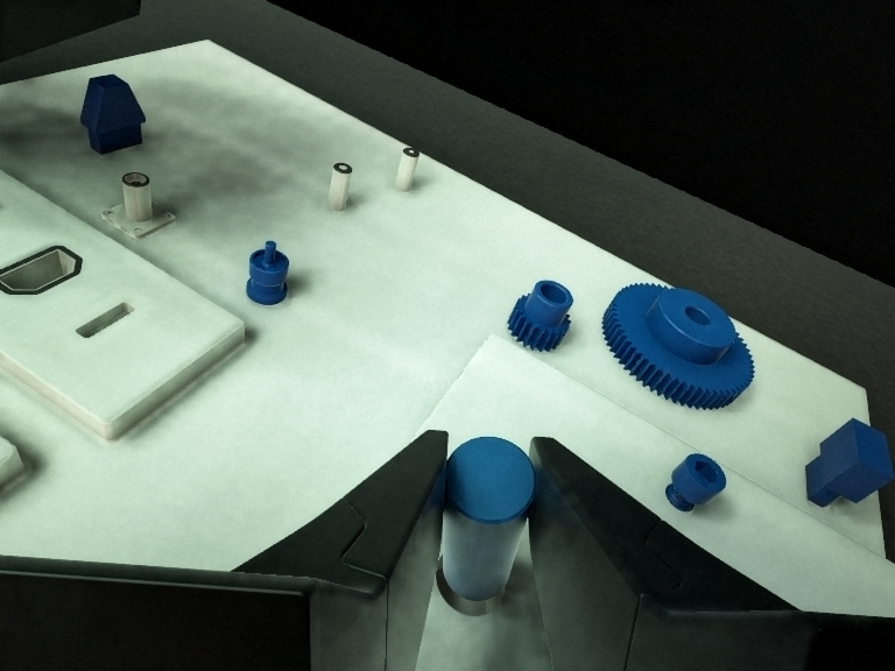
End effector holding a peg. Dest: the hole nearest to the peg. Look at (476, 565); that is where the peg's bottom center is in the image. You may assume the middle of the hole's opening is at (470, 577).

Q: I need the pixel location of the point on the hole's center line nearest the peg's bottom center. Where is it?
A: (474, 572)

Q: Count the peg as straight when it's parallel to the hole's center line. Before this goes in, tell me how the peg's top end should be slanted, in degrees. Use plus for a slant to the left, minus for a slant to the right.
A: -15°

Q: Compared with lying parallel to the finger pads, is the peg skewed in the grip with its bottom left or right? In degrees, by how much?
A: right, 1°

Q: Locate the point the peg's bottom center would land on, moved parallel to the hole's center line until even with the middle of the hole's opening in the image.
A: (472, 571)

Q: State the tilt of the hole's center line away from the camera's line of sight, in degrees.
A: 29°

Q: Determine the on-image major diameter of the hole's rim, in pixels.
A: 75 px

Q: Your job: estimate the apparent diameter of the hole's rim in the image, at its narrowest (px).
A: 64 px

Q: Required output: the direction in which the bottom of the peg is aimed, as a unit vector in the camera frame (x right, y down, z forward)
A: [-0.01, 0.62, 0.79]

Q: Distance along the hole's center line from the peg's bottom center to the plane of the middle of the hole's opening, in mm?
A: 3.0 mm

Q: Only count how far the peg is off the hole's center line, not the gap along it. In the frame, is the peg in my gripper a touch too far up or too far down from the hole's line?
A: up

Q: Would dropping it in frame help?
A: Yes

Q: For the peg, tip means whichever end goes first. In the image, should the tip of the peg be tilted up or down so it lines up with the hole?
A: down

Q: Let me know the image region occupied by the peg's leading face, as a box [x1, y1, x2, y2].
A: [442, 532, 509, 601]
